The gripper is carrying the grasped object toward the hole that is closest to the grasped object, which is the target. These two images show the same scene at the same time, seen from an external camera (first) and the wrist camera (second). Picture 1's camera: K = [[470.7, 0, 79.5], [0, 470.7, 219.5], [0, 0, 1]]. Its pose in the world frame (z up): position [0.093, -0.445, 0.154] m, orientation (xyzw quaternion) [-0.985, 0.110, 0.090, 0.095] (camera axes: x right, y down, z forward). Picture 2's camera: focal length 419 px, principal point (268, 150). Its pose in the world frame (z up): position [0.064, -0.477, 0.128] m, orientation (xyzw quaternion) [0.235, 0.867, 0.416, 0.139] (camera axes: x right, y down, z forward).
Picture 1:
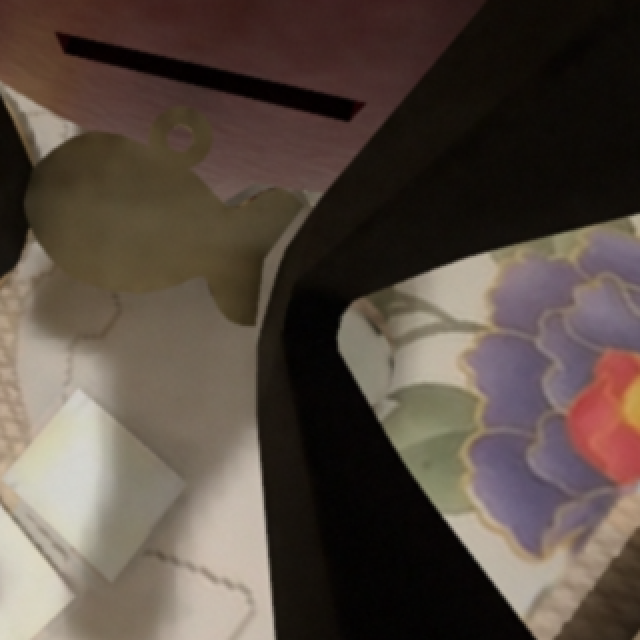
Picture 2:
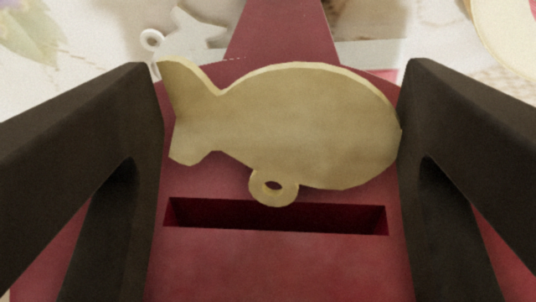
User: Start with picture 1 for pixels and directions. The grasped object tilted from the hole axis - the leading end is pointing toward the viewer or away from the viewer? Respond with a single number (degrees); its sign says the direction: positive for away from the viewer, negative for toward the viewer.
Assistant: -14

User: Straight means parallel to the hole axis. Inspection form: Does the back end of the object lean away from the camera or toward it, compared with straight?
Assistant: The back end leans 14° away from the camera.

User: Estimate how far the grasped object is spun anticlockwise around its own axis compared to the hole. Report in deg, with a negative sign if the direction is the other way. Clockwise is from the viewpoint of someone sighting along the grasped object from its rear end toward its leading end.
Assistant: -9

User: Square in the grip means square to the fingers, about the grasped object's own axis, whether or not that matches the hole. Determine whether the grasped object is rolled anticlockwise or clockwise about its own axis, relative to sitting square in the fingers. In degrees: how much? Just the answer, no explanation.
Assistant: 10° clockwise

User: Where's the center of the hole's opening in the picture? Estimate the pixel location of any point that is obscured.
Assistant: (196, 75)

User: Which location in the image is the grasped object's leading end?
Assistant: (189, 108)

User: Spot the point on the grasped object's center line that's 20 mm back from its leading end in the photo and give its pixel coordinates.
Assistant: (149, 235)

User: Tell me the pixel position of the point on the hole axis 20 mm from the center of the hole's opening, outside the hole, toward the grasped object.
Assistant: (154, 199)

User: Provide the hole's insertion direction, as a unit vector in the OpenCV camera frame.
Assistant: [0.34, -0.94, 0.09]

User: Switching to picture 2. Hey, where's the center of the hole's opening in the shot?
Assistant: (275, 215)

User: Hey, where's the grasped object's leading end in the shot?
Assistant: (272, 203)

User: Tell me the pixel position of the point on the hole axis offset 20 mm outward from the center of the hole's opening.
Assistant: (277, 156)

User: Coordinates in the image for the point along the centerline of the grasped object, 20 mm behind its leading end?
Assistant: (275, 117)

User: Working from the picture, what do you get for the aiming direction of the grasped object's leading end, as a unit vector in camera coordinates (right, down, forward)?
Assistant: [-0.01, 0.78, 0.62]

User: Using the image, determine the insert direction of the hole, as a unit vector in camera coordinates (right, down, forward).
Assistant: [0.00, 0.62, 0.79]

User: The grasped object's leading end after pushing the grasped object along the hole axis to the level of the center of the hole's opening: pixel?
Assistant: (272, 216)

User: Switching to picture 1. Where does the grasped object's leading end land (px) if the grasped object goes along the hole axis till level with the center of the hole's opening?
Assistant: (200, 75)
